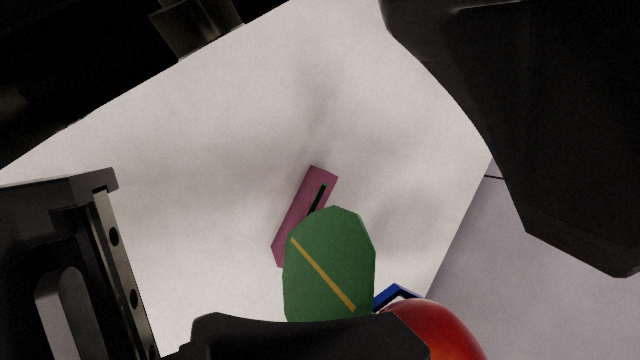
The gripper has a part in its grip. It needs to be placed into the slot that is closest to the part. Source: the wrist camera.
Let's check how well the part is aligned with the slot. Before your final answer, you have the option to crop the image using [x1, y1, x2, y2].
[210, 140, 430, 360]
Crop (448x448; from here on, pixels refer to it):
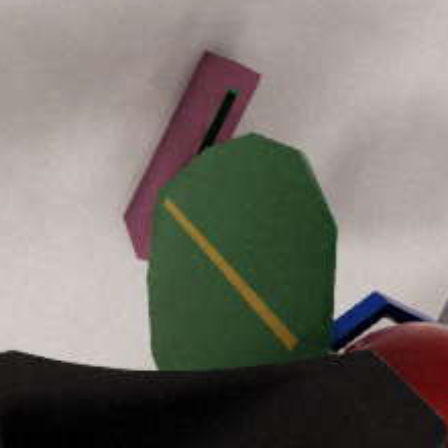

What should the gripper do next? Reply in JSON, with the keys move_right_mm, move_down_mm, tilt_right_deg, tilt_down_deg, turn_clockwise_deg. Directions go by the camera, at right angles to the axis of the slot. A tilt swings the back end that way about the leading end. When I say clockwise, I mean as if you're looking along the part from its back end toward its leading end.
{"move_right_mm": 18.2, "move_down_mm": -14.3, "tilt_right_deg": -5, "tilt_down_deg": 2, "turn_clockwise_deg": 0}
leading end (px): x=160, y=192
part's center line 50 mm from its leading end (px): x=204, y=241
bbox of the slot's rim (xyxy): [167, 90, 237, 217]
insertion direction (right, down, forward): [-0.32, -0.16, 0.93]
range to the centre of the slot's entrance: 22.3 cm
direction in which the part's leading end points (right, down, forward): [-0.39, -0.13, 0.91]
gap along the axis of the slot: 0.3 mm
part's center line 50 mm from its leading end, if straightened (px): x=192, y=248
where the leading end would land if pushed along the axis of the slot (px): x=160, y=192
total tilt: 5 degrees
